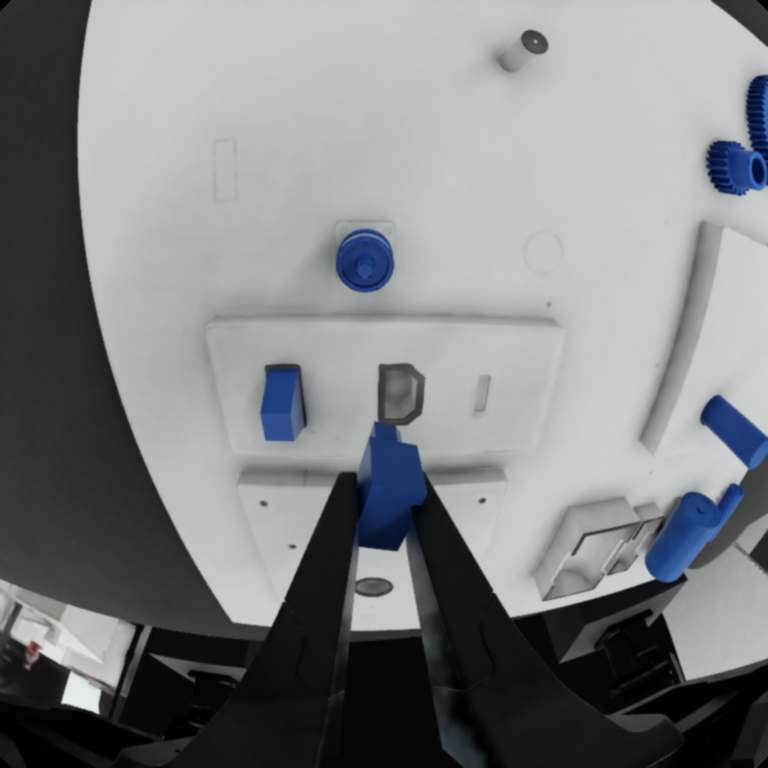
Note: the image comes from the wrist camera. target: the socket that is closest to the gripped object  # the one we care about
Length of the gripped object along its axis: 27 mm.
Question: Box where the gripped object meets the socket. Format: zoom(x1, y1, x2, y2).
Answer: zoom(240, 310, 480, 550)
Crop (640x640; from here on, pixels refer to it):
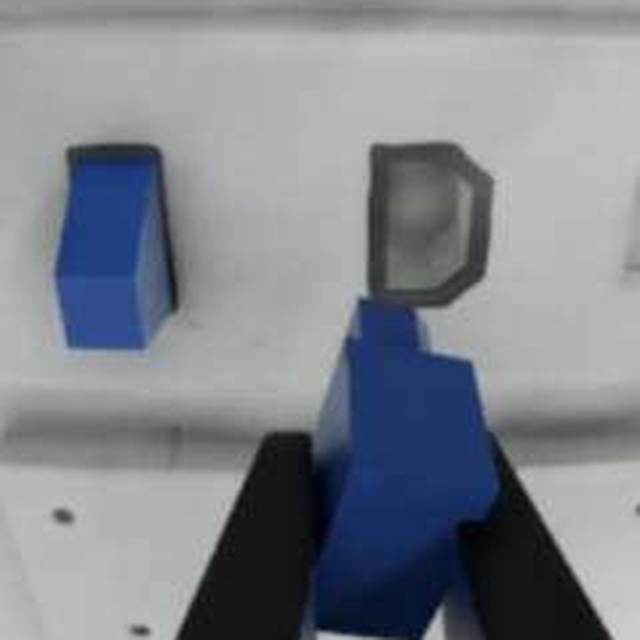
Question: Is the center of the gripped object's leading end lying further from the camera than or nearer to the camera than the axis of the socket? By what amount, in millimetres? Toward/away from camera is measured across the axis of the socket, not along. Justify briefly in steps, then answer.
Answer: Leading end at [373, 367], socket at [428, 230]
Gap along the axis ≈ 21.9 mm
Pushed straight in, it lands at [367, 255]
Its miss has a component of 18.7 px further from the camera
Scale that way ≈ 7.01 px/mm
Offset = 18.7 / 7.01 = 2.7 mm
Answer: 2.7 mm further
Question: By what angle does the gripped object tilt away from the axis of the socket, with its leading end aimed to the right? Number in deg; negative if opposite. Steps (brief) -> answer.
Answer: Leading end at [373, 367]
20 mm back along its center line: [384, 506]
If it were straight, that would be at [381, 506]
The difference has a component of 2.6 px to the right
At about 11.38 px/mm, that's 2.6 / 11.38 = 0.2 mm
Its rear end leans asin(0.2 / 20) = 1° that way, so its leading end points to the left
Answer: -1
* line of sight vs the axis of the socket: 31°
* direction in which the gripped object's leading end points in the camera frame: [-0.06, -0.48, 0.88]
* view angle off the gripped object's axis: 38°
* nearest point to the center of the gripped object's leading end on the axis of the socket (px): [446, 338]
